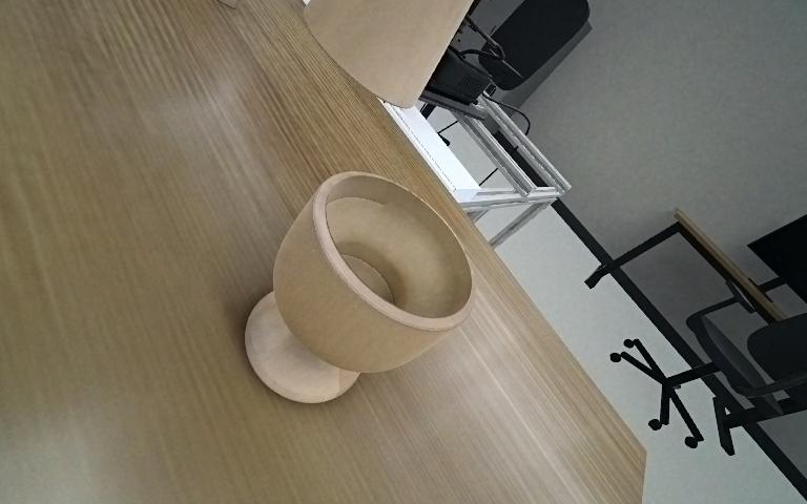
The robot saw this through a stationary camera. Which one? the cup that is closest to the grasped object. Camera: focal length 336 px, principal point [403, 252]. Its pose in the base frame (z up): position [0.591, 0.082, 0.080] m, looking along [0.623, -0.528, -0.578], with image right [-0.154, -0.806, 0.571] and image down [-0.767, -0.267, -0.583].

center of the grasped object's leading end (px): [363, 59]
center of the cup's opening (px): [405, 240]
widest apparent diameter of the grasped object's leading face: 146 px
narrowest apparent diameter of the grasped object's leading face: 41 px
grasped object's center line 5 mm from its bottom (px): [379, 35]
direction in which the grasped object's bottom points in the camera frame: [-0.63, 0.54, 0.56]
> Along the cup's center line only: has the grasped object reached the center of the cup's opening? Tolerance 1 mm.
no
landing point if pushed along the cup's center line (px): [308, 161]
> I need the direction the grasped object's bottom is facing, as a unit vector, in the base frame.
[0.03, 0.07, -1.00]
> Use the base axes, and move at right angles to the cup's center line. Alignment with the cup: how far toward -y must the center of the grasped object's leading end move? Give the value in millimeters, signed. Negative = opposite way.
25.3
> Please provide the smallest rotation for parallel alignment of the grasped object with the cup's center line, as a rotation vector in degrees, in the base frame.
[-4, 2, 0]
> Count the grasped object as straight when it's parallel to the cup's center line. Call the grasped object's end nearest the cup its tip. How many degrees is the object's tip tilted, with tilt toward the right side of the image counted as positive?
-4°
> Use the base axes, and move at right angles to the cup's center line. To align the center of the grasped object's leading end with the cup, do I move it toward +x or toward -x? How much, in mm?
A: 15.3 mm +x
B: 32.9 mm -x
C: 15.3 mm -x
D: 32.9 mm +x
C
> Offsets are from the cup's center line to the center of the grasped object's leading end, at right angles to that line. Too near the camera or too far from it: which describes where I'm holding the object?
Too far from it.
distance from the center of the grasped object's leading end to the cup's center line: 29.6 mm
